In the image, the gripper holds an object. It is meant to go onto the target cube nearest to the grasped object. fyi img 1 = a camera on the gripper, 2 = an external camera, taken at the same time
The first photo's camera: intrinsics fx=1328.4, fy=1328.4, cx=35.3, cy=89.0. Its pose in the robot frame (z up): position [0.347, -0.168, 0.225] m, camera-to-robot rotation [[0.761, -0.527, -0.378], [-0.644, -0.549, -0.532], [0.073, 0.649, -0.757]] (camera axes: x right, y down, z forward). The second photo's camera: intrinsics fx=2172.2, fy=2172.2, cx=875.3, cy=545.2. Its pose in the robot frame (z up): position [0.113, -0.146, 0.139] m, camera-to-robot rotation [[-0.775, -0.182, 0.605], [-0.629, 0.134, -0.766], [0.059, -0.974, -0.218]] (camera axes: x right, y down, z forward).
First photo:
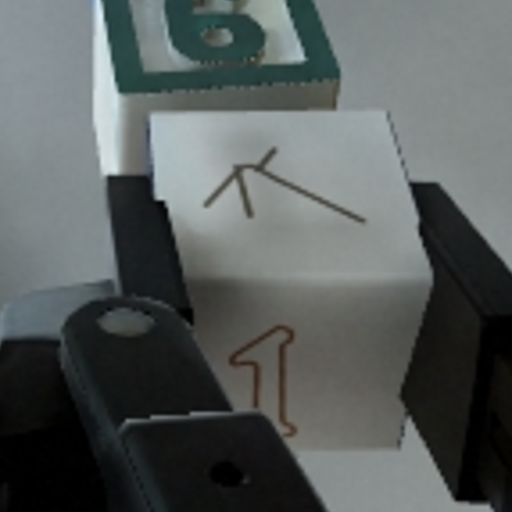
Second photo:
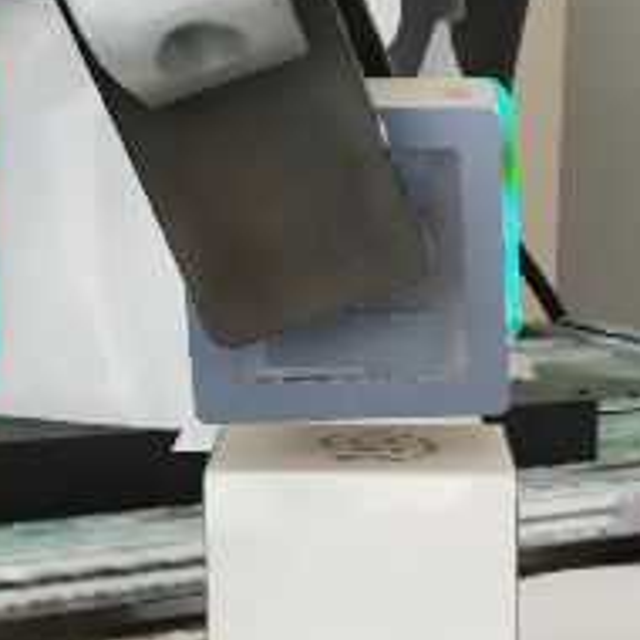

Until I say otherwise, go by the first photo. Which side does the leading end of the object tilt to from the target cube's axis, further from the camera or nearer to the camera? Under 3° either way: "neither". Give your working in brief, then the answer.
If it were straight, the object would be seen about 47° from end-on
It's seen about 43° from end-on
Its tail end leans 47 - 43 = 4° nearer to the camera, so its leading end points further from the camera
Final answer: Further
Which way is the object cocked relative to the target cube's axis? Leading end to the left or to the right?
Right
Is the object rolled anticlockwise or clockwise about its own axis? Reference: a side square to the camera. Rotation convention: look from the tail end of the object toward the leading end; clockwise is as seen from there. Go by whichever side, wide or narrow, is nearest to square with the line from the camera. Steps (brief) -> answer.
Across its leading end, its midline runs from [141, 197] to [370, 194]
Square to the camera, that would run from [143, 216] to [370, 174]
So it's rolled about 13° clockwise
Final answer: Clockwise
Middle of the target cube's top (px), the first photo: [223, 171]
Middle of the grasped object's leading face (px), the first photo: [256, 195]
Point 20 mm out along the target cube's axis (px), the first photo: [252, 282]
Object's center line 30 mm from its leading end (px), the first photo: [291, 370]
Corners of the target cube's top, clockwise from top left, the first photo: [116, 94], [345, 78], [319, 239], [114, 254]
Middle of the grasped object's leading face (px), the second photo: [359, 385]
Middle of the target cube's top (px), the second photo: [364, 444]
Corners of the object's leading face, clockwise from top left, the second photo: [221, 358], [499, 351], [510, 415], [195, 425]
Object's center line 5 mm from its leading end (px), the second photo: [356, 338]
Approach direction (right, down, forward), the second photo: [-0.06, 0.97, 0.22]
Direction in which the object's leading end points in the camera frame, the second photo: [-0.02, 0.96, 0.29]
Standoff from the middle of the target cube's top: 5.6 mm
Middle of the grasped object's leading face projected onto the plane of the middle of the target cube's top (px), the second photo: [358, 438]
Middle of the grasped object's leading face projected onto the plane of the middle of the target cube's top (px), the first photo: [247, 166]
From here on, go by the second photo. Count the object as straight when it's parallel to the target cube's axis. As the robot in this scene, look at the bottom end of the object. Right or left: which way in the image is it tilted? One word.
right
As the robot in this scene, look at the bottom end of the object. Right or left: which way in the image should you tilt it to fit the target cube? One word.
left
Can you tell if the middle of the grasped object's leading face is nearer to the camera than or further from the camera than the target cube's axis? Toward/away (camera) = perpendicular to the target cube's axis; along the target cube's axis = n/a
Further
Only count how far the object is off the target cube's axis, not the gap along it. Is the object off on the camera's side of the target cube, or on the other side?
the other side
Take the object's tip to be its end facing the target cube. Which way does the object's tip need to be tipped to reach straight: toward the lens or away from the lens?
Toward the lens, by 4°.
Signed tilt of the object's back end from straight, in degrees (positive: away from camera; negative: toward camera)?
-4°
